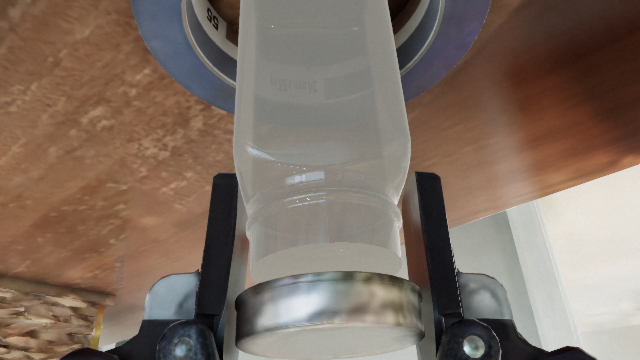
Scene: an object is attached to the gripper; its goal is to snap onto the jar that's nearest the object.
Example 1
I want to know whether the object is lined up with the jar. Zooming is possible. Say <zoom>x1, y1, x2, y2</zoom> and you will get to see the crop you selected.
<zoom>160, 40, 480, 360</zoom>
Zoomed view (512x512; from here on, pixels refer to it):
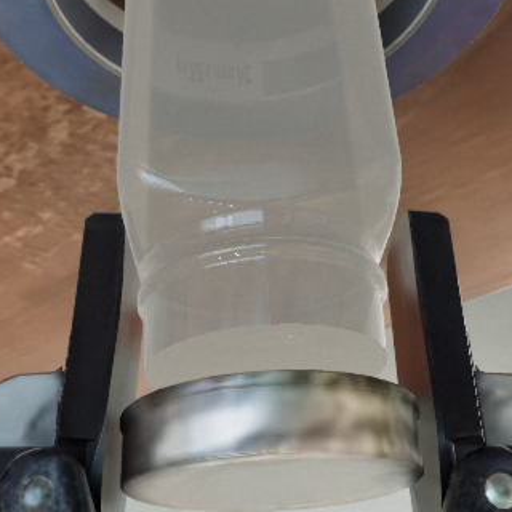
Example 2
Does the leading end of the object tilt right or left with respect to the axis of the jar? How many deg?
0°
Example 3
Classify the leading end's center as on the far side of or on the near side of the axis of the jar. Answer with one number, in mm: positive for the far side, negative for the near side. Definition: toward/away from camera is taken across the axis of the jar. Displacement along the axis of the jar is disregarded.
6.1
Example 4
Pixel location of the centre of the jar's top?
(266, 371)
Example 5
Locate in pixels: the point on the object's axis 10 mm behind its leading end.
(272, 483)
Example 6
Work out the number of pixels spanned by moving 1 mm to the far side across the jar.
2.2
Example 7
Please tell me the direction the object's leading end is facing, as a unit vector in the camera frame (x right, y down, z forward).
[-0.04, -0.87, 0.50]
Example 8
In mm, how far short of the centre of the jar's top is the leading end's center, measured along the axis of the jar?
5.0 mm
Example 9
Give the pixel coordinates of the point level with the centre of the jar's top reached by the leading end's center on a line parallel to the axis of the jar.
(267, 384)
